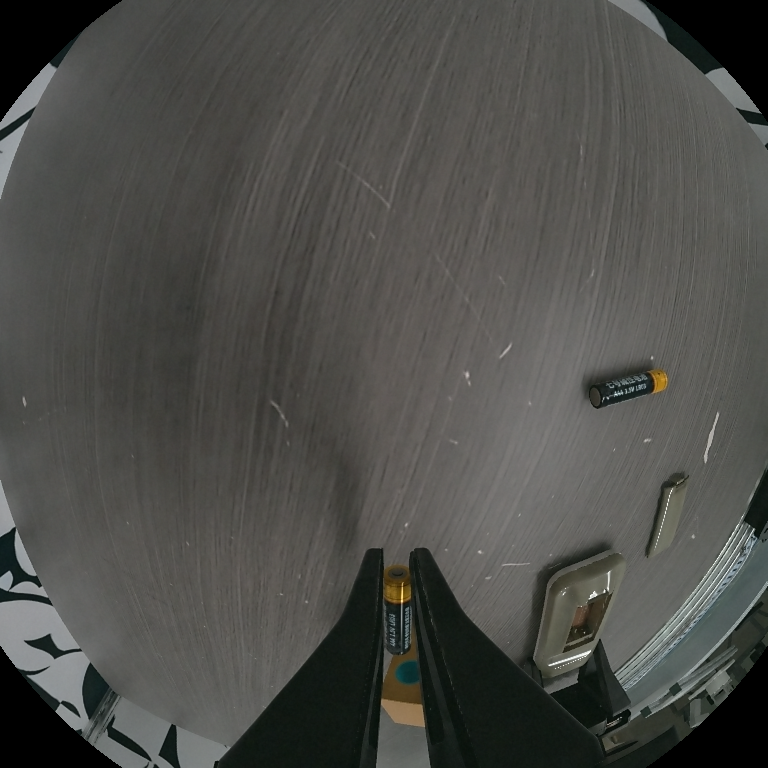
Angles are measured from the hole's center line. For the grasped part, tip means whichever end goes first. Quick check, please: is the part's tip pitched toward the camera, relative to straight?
Yes

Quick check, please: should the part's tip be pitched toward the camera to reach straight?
No

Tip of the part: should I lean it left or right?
Right.

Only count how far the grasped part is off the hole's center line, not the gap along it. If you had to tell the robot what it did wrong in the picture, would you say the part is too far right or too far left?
I'd say it's too far left.
